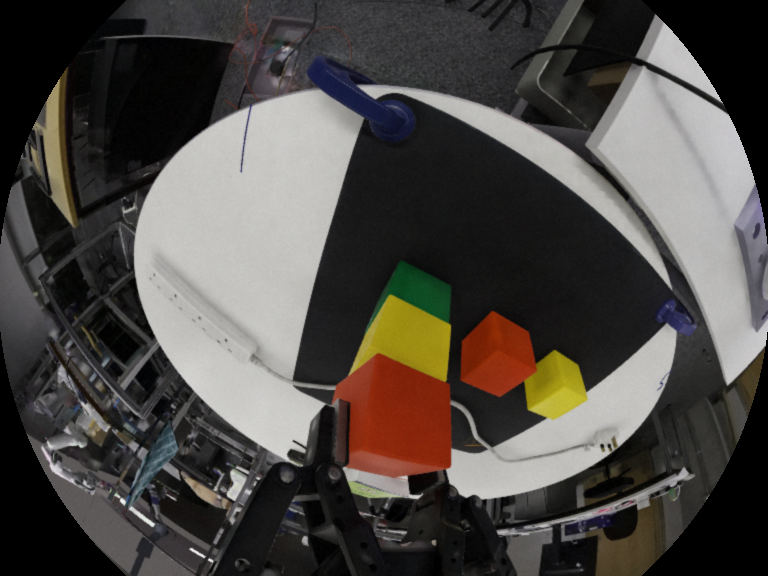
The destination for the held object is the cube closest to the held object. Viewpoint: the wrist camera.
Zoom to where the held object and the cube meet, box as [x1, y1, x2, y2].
[270, 320, 490, 540]
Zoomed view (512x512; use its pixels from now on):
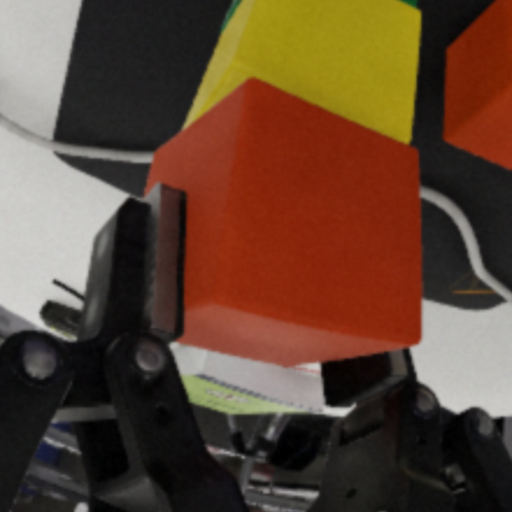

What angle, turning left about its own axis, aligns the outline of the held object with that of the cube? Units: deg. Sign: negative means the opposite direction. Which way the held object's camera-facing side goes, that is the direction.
+11

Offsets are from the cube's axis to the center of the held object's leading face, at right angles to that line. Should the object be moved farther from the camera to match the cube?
Yes

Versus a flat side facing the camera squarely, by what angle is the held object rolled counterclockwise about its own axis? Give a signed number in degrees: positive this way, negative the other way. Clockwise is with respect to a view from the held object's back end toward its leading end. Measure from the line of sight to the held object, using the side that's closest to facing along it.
-32

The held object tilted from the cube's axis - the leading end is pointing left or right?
Left

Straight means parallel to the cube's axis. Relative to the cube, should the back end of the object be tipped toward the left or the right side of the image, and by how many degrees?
Toward the left side, 8 degrees

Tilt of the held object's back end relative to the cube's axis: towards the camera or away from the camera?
Away
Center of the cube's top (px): (283, 151)
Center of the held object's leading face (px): (281, 151)
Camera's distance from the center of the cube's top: 16.8 cm
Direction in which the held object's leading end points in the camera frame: [0.11, -0.65, 0.75]
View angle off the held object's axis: 62 degrees
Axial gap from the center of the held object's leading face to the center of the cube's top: 4.5 mm
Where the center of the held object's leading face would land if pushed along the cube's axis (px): (285, 137)
